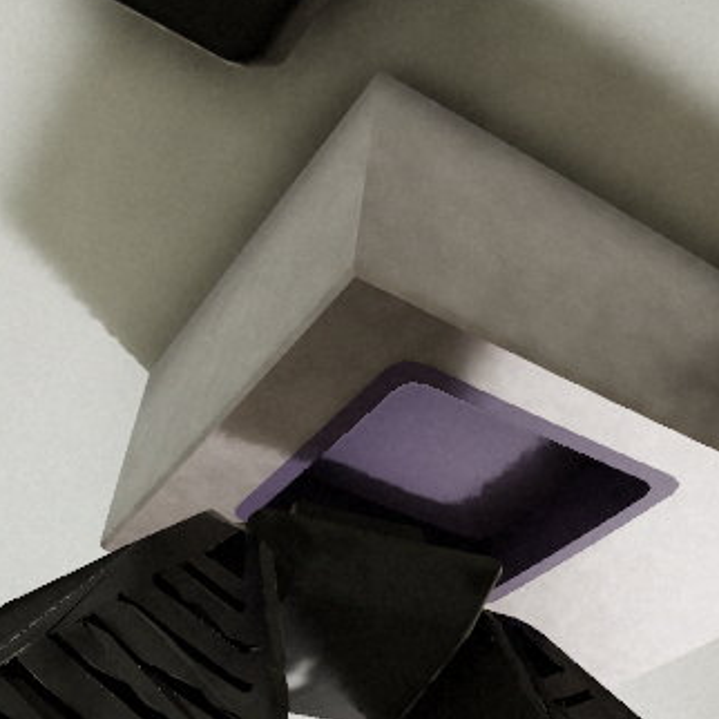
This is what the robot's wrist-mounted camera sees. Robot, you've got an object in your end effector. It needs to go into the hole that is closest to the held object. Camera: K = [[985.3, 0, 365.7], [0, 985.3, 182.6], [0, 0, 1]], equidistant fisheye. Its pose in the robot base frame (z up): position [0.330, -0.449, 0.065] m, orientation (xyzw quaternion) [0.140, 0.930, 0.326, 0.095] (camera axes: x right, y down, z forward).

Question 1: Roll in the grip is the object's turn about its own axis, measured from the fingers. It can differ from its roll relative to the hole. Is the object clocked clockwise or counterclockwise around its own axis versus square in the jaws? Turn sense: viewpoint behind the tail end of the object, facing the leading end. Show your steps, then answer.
Across its leading end, its midline runs from (273, 542) to (399, 570)
Square in the fingers, that would run from (278, 535) to (394, 577)
So it's rolled about 10° counterclockwise
Final answer: counterclockwise
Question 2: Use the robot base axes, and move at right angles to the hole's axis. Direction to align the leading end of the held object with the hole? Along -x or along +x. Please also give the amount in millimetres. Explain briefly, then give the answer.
Move right ≈ 8.3 mm, along [-0.94, 0.34, 0.00]
Move to the far side ≈ 2.2 mm, along [0.34, 0.94, 0.00]
x: 8.3 × -0.94 + 2.2 × 0.34 = -7.1 mm
Final answer: -x, 7.1 mm
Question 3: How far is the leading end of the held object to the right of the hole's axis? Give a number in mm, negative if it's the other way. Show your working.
Leading end at (337, 557), hole at (450, 505)
Gap along the axis ≈ 6.8 mm
Pushed straight in, it lands at (346, 483)
Its miss has a component of 105.1 px left
Scale that way ≈ 12.59 px/mm
Offset = 105.1 / 12.59 = 8.3 mm
Final answer: -8.3
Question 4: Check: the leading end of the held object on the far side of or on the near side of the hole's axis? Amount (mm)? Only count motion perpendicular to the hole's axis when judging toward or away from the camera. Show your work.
Leading end at (337, 557), hole at (450, 505)
Gap along the axis ≈ 6.8 mm
Pushed straight in, it lands at (346, 483)
Its miss has a component of 14.9 px to the near side
Scale that way ≈ 6.66 px/mm
Offset = 14.9 / 6.66 = 2.2 mm
Final answer: near side, 2.2 mm
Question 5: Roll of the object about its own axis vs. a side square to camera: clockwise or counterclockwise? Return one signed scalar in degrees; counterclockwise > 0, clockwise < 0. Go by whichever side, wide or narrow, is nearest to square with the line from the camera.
-21
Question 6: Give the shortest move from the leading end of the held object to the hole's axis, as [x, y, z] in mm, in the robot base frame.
[-7.1, 4.9, 0.0]
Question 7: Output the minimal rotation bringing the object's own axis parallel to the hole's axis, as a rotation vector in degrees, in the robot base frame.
[-9, 11, 0]
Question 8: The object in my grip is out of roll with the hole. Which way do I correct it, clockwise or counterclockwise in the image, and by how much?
Clockwise, by 11°.
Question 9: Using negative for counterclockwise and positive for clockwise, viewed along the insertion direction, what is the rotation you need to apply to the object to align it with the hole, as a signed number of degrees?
+11°
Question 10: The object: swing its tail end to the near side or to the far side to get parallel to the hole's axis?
far side
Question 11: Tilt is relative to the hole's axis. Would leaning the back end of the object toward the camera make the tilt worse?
Yes
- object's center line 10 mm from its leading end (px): (340, 665)
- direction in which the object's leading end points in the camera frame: [-0.04, -0.46, 0.89]
